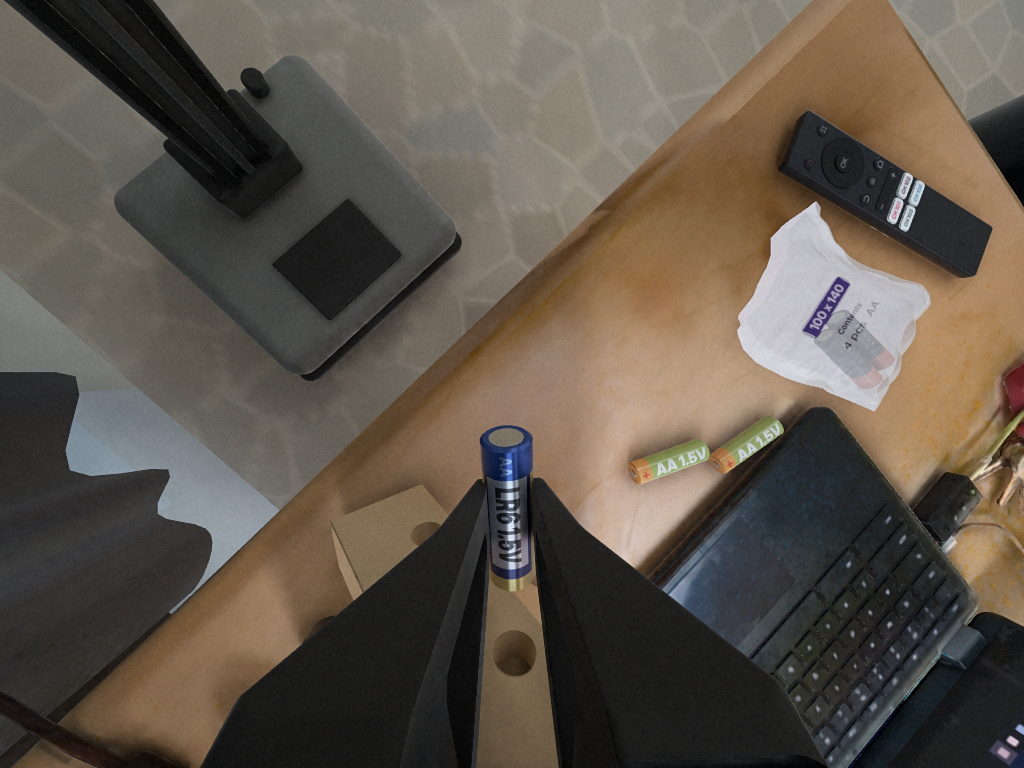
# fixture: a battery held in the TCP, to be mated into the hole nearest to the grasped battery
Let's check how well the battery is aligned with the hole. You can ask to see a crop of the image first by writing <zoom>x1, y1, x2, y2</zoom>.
<zoom>360, 390, 670, 700</zoom>
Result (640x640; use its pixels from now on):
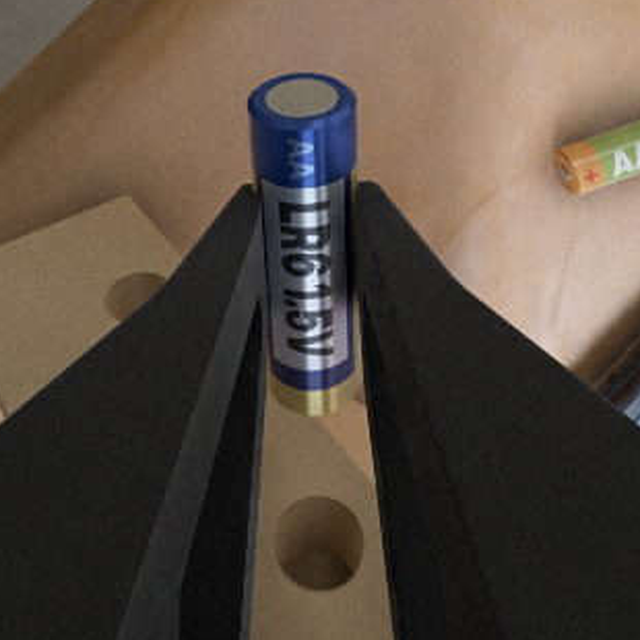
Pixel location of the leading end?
x=314, y=380
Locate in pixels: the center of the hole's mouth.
x=319, y=540
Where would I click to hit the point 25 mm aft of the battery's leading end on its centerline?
x=308, y=251
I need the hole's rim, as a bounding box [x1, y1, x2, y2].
[273, 495, 364, 591]
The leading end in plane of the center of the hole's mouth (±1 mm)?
No
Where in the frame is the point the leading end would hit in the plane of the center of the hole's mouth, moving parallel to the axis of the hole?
x=308, y=512
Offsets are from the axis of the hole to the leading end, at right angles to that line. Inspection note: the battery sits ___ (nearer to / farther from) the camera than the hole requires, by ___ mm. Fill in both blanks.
Farther from, 4.5 mm
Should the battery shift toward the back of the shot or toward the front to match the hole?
Toward the front
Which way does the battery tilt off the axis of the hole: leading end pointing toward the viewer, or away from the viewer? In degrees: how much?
1° toward
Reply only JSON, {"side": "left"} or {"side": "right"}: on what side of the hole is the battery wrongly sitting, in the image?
{"side": "left"}
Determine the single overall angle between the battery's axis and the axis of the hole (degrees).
4
